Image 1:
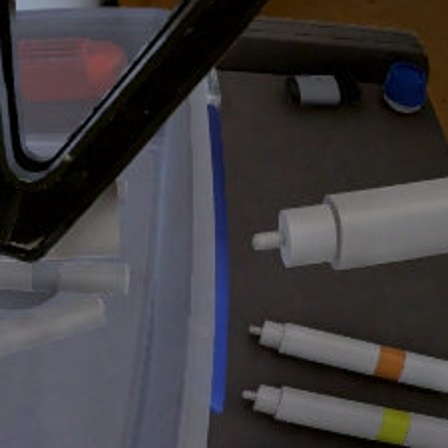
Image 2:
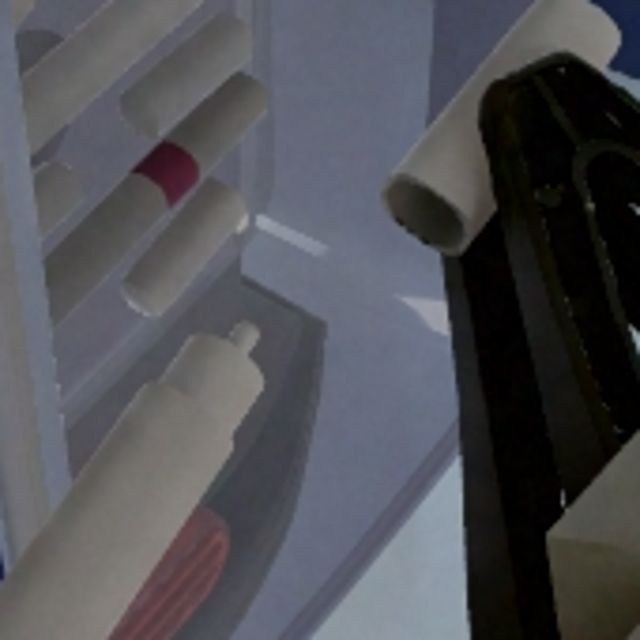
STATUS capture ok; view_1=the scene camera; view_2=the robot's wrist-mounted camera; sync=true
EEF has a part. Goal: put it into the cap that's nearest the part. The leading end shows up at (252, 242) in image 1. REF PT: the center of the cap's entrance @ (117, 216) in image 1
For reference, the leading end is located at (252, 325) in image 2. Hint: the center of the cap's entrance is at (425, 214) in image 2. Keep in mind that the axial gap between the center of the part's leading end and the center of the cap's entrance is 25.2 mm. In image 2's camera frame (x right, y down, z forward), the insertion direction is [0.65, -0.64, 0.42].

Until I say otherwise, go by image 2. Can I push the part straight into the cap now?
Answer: Not yet. Tilt the part's rear end 4 degrees to the left and 5 degrees away from the viewer, pivoting on its leading end. Shift the part 7.6 mm to the right and 2.7 mm toward the viewer. Then guide it straight in.
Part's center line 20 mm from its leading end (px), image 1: (352, 229)
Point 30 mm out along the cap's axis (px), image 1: (282, 204)
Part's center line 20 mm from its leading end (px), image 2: (164, 451)
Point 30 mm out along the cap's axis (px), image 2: (285, 389)
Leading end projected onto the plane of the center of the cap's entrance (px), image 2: (369, 184)
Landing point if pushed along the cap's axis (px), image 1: (118, 251)

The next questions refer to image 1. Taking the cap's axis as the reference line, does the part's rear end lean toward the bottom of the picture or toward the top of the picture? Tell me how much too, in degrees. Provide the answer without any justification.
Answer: 2 degrees up

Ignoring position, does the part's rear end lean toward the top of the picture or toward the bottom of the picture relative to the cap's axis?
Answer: Up
